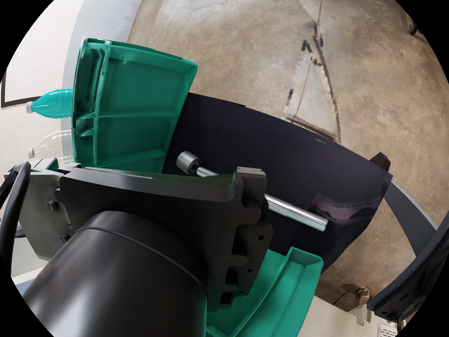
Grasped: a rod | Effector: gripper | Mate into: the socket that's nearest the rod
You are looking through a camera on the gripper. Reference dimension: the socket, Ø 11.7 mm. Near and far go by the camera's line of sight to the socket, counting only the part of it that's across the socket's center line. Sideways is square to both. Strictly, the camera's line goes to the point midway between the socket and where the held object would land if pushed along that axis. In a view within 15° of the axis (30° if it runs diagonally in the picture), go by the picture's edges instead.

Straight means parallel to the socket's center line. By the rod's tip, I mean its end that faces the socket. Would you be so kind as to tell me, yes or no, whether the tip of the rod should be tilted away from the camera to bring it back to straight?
No

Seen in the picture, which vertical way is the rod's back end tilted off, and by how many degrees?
Up, 7°
